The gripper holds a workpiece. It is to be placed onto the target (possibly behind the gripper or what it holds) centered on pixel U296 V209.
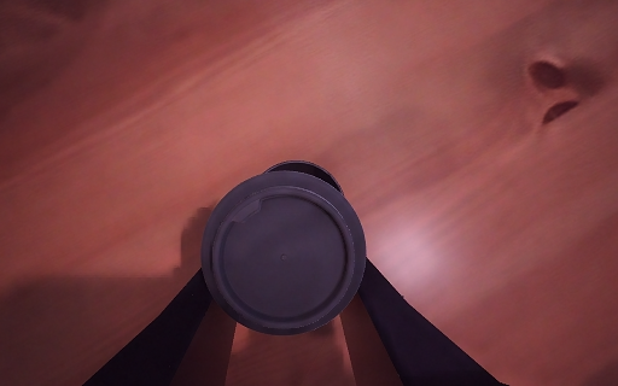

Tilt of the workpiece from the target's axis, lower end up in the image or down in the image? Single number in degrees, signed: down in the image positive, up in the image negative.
-11
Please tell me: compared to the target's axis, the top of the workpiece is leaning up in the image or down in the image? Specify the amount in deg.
Down, 11°
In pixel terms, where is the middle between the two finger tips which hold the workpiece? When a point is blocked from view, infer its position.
[287, 244]
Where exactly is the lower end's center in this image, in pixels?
[284, 251]
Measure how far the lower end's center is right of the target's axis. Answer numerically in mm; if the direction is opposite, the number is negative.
-3.1
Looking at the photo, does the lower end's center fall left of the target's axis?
Yes
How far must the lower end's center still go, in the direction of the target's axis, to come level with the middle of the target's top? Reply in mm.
Hard to tell when looking along the axis: probably 19 to 31 mm. A look from the side would help.
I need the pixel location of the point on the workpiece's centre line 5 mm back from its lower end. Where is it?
[284, 256]
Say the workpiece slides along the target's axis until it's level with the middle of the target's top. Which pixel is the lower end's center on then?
[286, 251]
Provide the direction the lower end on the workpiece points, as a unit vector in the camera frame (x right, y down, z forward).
[-0.05, -0.04, 1.00]
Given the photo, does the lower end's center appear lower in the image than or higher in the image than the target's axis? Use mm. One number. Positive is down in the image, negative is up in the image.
+12.8
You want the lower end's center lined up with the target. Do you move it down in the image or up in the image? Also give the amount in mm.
Up, 12.8 mm
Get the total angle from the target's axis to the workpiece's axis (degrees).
11°
